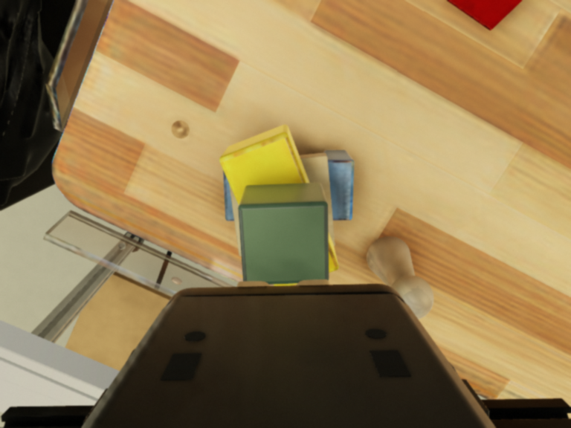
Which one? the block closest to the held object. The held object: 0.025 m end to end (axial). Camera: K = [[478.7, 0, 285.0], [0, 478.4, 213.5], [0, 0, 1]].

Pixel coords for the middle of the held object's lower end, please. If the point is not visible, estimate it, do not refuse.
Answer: (284, 319)
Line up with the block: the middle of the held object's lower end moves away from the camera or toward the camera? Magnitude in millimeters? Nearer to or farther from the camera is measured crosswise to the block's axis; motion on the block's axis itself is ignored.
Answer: toward, 9.7 mm
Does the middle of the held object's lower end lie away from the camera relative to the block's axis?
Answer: yes
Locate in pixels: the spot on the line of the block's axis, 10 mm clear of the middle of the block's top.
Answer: (284, 256)
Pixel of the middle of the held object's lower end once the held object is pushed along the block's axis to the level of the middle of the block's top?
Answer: (284, 272)
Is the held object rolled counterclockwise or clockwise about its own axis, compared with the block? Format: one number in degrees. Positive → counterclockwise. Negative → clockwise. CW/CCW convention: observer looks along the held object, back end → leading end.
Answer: -1.0
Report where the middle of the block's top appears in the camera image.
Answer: (284, 245)
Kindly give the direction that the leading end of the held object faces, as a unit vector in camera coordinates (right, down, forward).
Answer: [-0.01, -0.36, 0.93]
